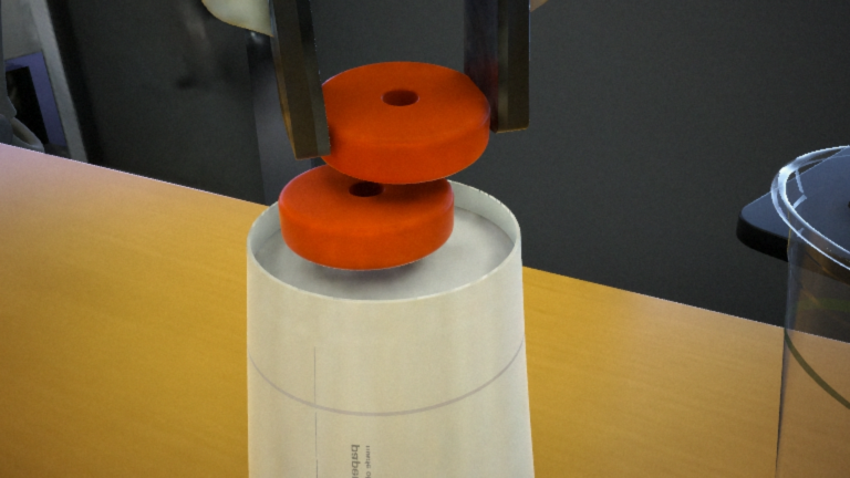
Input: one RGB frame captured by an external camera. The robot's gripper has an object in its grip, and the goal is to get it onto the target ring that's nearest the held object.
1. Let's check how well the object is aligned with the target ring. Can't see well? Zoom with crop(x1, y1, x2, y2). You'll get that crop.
crop(140, 0, 570, 430)
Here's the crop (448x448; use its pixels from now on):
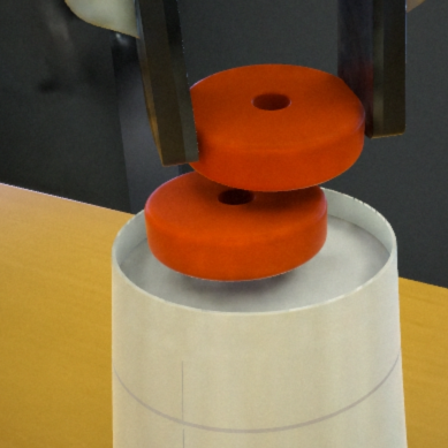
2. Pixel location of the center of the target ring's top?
(236, 196)
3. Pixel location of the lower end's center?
(272, 144)
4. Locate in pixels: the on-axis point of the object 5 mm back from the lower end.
(271, 122)
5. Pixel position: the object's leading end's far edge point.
(269, 102)
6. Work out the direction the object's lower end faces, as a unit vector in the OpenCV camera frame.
[0.00, 0.79, 0.62]
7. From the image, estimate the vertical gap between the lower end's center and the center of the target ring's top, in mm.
9.0 mm
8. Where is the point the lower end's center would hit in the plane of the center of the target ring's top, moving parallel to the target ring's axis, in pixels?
(273, 184)
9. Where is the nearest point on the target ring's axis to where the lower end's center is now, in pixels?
(234, 154)
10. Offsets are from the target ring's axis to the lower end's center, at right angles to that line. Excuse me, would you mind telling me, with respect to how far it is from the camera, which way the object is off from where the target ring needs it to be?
Too far from the camera
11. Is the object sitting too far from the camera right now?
Yes
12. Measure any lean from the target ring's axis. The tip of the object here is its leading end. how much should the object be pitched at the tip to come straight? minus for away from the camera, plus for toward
+10°
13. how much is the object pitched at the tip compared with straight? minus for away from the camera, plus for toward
-10°
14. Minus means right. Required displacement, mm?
7.7 mm
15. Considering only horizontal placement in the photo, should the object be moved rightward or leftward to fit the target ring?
It should be moved leftward.
